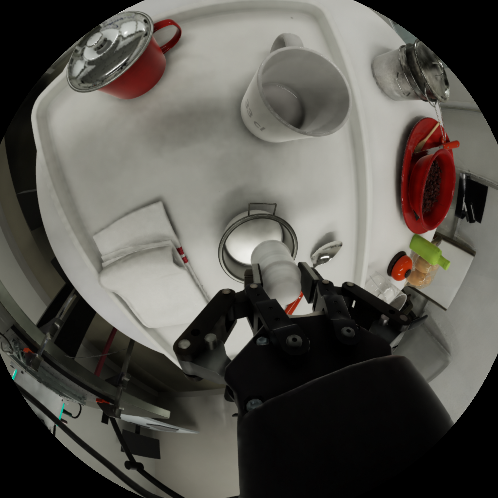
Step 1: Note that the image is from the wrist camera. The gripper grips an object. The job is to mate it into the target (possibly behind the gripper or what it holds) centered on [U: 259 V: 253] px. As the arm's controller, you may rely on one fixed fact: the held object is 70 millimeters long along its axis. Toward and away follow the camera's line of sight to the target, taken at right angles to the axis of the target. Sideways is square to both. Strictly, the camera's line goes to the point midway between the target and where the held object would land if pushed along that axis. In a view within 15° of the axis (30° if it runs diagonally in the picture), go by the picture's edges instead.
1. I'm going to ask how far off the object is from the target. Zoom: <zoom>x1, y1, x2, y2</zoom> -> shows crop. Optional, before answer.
<zoom>190, 200, 340, 350</zoom>
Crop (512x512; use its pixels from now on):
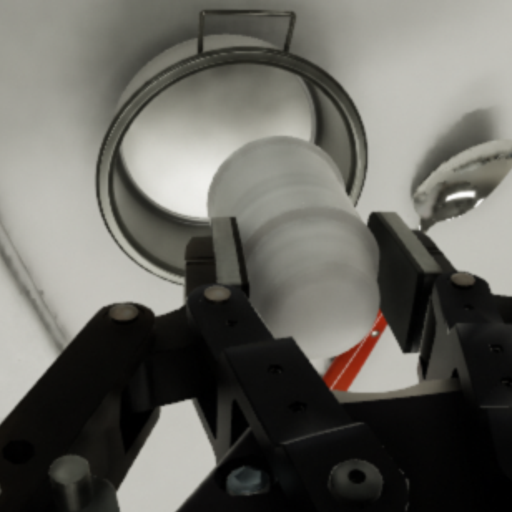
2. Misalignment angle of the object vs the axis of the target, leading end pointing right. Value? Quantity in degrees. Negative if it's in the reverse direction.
1
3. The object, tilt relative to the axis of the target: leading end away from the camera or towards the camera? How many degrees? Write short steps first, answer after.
If it were straight, the object would be seen about 36° from end-on
It's seen about 25° from end-on
Its tail end leans 36 - 25 = 11° towards the camera, so its leading end points away from the camera
So: 11° away
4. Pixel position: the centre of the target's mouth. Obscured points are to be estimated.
[238, 181]
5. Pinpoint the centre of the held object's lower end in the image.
[276, 202]
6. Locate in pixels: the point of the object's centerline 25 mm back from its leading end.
[290, 235]
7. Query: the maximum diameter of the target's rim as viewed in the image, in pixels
247
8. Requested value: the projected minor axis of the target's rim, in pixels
210
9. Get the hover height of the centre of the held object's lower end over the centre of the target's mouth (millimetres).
20.3
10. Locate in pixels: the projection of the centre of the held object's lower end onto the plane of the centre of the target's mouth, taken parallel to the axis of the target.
[262, 171]
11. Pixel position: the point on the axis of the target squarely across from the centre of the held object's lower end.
[250, 212]
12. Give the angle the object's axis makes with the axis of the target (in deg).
11
